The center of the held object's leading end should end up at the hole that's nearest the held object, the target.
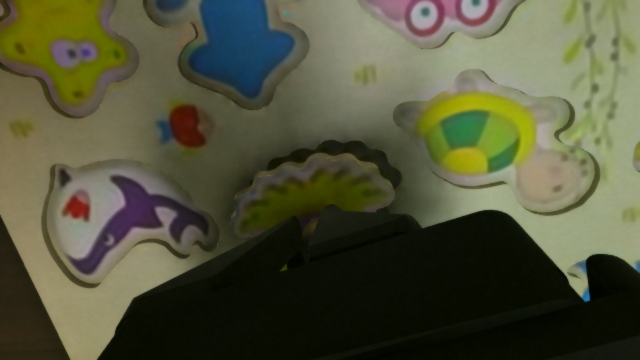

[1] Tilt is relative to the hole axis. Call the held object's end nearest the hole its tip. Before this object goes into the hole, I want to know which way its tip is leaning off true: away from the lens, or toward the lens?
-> Toward the lens

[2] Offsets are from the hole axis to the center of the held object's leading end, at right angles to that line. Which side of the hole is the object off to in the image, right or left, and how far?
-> Left, 4.0 mm

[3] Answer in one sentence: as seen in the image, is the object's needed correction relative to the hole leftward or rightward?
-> Its needed correction is rightward.

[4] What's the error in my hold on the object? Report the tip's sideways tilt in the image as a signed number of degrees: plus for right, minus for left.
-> -3°

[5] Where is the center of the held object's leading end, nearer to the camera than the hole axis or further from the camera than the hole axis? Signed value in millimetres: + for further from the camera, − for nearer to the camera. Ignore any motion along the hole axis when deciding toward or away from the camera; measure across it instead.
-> 0.6

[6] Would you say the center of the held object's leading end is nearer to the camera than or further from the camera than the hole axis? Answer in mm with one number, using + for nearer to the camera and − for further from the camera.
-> -0.6

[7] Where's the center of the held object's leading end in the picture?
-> x=315, y=219

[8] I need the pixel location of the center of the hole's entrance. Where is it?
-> x=325, y=210

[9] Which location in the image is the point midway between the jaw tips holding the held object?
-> x=317, y=226

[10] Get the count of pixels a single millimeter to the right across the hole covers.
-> 2.6

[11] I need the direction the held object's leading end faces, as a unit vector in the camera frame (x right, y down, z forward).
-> [-0.06, -0.50, 0.86]

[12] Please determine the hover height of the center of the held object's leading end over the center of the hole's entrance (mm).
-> 7.0 mm

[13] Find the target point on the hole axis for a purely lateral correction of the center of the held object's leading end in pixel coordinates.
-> x=326, y=218

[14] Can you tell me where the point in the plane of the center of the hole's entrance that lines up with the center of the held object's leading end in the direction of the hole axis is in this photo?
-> x=315, y=212
